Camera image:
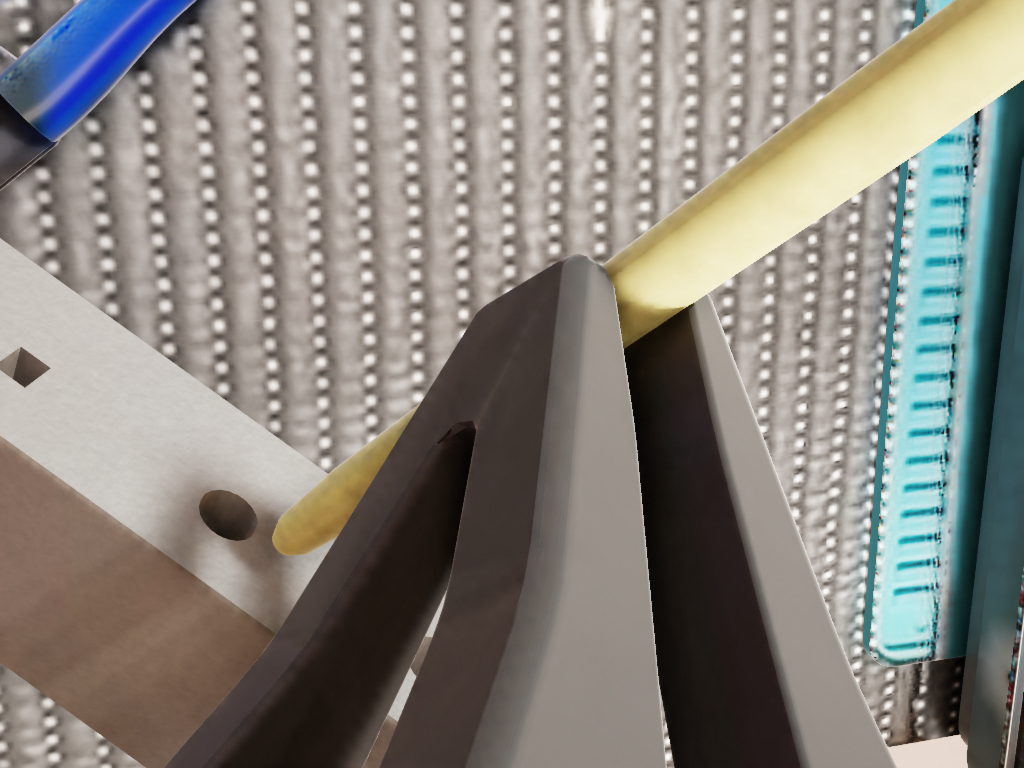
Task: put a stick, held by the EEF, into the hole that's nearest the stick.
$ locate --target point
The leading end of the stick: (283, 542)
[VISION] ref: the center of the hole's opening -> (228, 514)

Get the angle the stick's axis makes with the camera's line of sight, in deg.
33 deg
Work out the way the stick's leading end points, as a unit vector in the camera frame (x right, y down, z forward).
[-0.59, 0.42, 0.69]
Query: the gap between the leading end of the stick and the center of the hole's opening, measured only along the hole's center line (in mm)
6.3 mm
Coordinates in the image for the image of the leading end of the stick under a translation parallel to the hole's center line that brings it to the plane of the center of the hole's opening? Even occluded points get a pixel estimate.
(267, 571)
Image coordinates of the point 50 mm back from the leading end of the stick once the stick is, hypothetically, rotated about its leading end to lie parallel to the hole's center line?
(468, 228)
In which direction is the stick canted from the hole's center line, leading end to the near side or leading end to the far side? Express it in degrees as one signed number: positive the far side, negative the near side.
7
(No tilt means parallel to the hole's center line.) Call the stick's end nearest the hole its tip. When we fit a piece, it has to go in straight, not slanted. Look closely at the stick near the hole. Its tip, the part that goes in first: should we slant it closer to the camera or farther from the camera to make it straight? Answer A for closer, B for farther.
A
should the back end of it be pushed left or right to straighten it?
left
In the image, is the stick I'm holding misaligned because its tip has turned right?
No
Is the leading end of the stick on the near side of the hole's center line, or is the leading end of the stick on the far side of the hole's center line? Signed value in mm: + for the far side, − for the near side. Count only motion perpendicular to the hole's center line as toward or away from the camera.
-4.6
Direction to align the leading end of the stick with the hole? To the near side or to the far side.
far side
